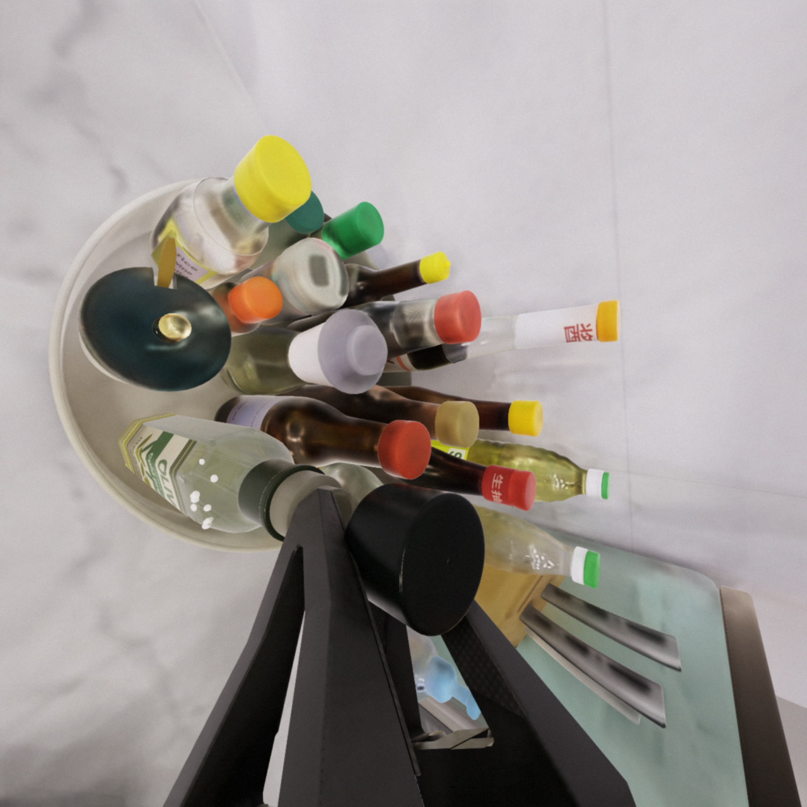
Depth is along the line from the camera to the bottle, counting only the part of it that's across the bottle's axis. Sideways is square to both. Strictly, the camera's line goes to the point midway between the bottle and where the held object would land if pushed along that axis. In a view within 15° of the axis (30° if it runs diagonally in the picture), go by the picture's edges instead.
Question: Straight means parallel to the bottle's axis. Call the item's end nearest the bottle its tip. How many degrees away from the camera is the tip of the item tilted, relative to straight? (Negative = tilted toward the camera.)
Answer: 9°
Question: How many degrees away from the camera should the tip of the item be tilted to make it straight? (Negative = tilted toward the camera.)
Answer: -9°
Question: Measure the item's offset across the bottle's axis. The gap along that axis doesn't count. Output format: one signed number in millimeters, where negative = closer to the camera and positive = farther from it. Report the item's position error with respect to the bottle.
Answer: -1.8
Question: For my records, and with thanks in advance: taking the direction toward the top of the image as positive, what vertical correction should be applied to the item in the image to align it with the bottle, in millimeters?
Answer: -0.6 mm
